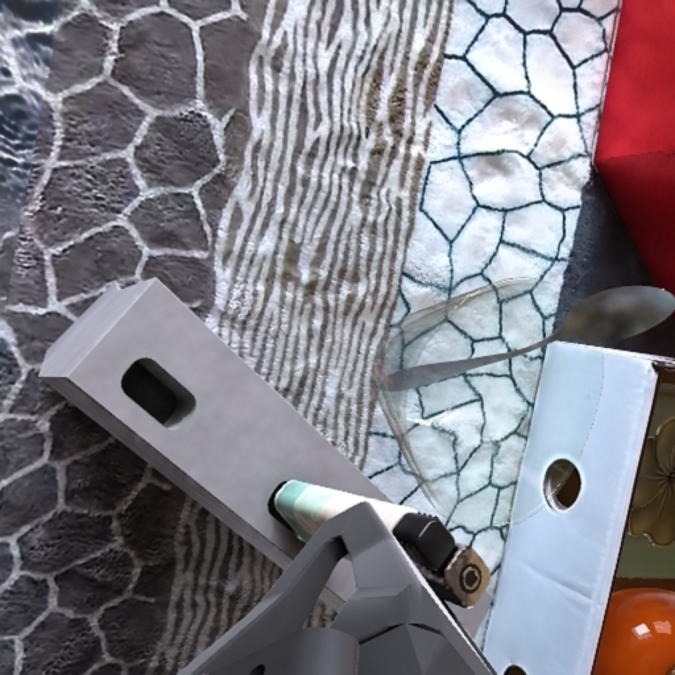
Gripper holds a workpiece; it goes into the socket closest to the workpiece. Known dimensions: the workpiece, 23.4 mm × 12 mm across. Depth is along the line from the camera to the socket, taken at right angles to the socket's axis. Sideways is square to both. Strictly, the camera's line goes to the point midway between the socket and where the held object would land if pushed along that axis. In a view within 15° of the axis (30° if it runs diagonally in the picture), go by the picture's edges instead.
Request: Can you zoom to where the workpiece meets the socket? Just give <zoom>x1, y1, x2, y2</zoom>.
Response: <zoom>280, 390, 550, 660</zoom>
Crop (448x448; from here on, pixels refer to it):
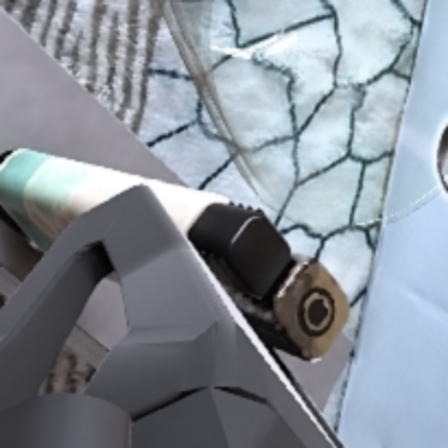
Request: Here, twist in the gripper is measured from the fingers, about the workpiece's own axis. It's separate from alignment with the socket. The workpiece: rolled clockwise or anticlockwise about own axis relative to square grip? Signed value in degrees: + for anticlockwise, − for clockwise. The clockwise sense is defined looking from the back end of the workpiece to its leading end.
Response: 2
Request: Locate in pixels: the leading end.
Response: (37, 202)
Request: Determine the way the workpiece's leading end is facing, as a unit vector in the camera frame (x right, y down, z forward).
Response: [-0.49, 0.09, 0.87]
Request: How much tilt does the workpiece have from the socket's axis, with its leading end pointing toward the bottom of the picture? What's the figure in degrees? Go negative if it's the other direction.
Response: 0
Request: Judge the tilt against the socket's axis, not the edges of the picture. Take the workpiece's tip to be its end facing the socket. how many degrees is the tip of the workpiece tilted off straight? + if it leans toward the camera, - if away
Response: -6°
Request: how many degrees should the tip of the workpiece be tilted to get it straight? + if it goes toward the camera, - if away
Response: +6°
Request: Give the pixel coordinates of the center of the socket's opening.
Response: (30, 201)
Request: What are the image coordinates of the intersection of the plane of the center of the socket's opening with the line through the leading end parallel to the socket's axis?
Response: (32, 200)
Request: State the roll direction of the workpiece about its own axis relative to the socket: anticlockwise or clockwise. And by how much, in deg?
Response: Clockwise, 9 degrees
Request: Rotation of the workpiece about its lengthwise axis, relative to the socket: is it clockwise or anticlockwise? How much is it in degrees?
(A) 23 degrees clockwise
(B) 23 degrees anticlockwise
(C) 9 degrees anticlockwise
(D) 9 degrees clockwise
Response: D
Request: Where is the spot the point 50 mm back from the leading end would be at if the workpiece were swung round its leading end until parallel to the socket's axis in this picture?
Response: (196, 255)
